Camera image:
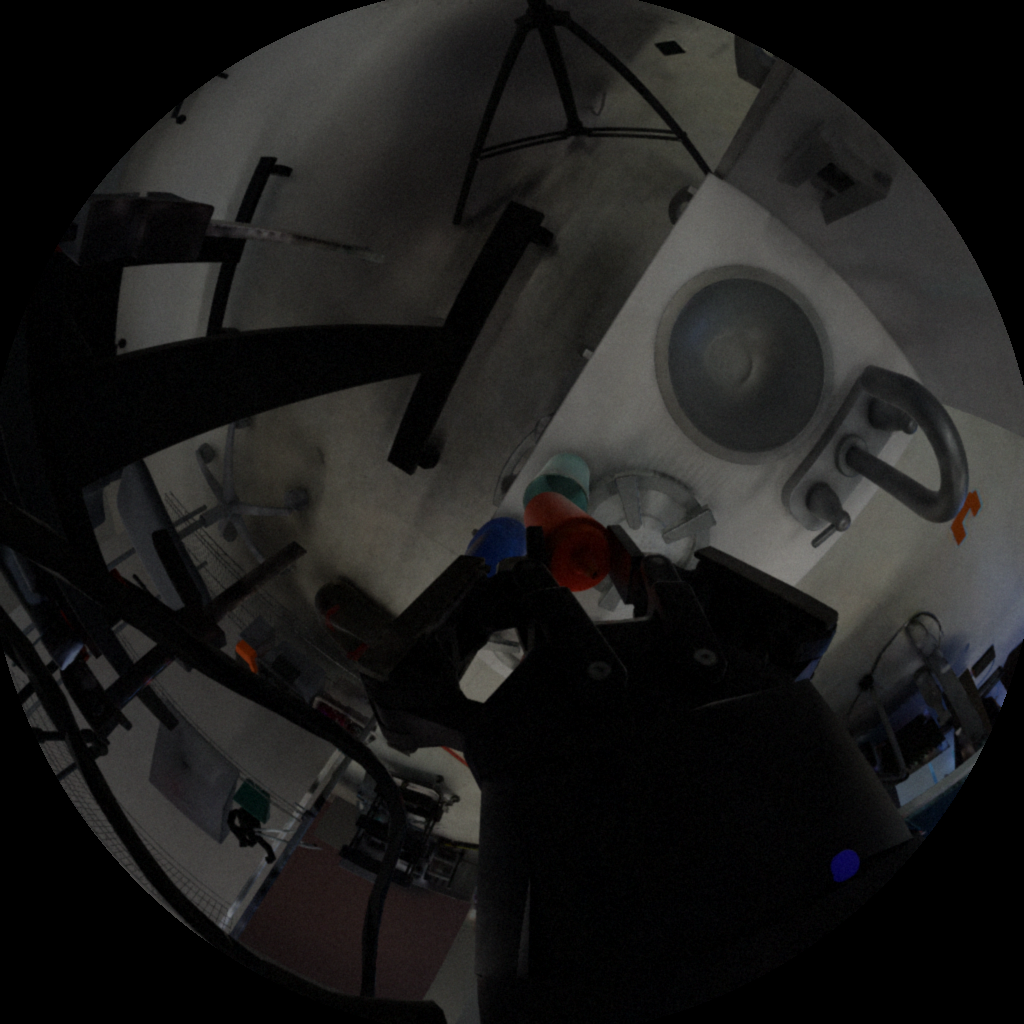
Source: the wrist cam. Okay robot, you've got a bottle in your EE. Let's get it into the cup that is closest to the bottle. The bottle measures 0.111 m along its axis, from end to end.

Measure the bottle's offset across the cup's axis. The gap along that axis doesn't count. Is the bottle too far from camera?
Yes

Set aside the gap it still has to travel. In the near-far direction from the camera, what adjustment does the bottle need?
Move it nearer the camera.

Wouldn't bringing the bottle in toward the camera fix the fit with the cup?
Yes

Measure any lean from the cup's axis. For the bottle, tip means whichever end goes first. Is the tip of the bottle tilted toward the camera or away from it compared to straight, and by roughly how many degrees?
Away from the camera, 20°

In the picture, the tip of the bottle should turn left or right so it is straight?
right

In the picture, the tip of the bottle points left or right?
left

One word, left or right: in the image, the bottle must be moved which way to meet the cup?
right

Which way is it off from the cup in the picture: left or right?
Left
